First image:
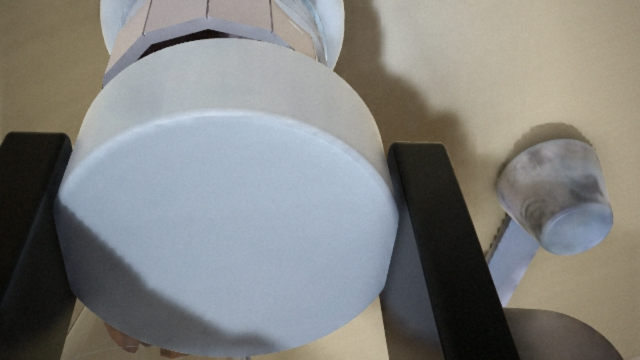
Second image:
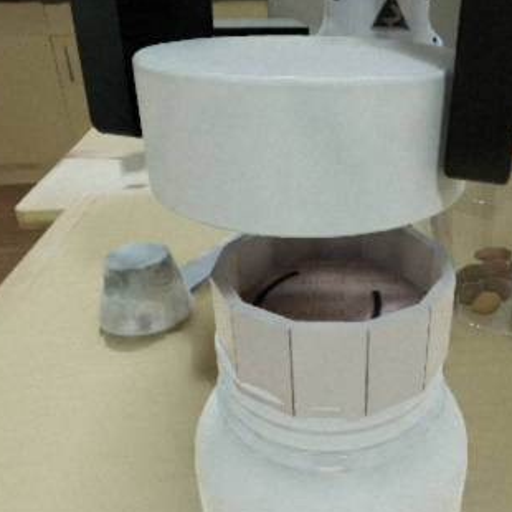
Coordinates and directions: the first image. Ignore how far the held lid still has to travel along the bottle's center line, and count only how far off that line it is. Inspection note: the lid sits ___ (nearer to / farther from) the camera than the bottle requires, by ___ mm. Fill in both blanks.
Nearer to, 2 mm

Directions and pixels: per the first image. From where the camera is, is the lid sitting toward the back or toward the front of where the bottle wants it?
front

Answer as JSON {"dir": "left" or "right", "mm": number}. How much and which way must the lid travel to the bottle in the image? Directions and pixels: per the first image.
{"dir": "left", "mm": 3}

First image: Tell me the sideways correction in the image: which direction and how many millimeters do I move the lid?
Left, 3 mm

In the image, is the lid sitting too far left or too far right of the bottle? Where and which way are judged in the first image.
Right
